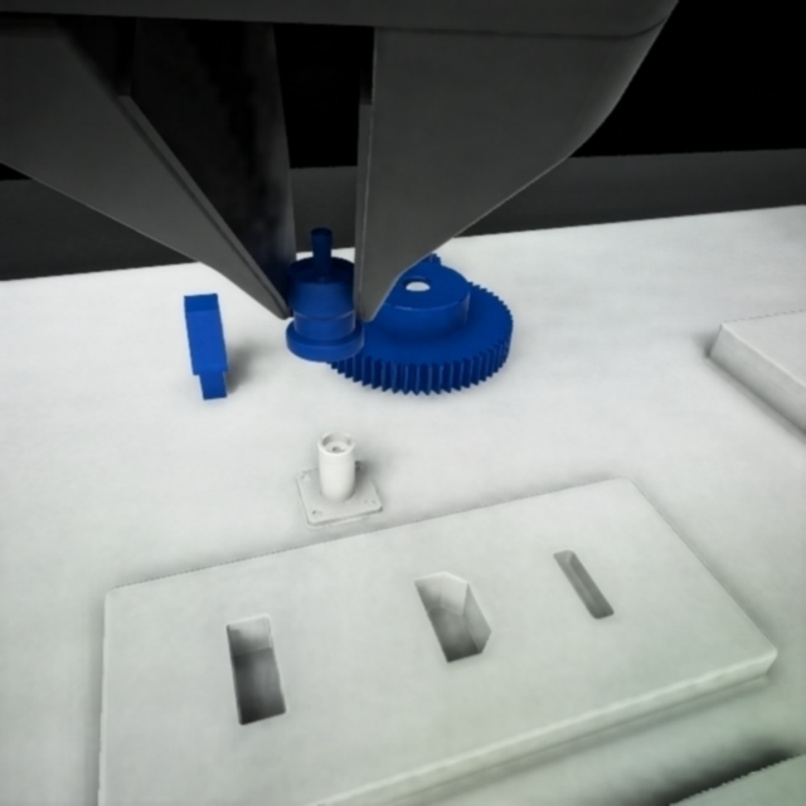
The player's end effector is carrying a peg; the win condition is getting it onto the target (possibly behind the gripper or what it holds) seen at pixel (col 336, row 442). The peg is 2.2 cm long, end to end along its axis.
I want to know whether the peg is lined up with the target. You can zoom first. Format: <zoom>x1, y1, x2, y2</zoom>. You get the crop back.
<zoom>110, 170, 520, 580</zoom>
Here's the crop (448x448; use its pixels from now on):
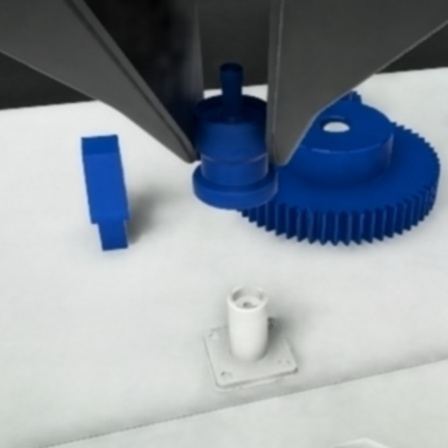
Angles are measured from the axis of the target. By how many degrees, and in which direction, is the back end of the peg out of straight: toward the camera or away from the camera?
1.9°, away from the camera
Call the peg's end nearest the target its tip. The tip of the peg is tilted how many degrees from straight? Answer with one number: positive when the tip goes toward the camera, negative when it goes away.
+1.9°
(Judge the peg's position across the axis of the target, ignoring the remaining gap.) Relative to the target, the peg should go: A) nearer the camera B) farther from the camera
B
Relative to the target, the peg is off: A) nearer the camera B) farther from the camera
A
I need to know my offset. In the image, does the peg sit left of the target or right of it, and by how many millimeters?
Left of it, 2 mm
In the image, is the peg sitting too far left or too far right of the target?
Left
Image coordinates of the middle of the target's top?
[247, 296]
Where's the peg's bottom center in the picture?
[235, 189]
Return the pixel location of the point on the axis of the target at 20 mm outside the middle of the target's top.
[245, 216]
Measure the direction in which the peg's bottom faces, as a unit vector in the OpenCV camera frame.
[-0.03, 0.82, 0.57]
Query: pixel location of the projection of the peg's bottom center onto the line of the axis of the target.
[243, 160]
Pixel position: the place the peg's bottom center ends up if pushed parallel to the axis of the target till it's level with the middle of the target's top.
[240, 329]
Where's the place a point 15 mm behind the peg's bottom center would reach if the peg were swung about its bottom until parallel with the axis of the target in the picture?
[232, 108]
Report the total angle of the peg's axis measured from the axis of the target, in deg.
2.0
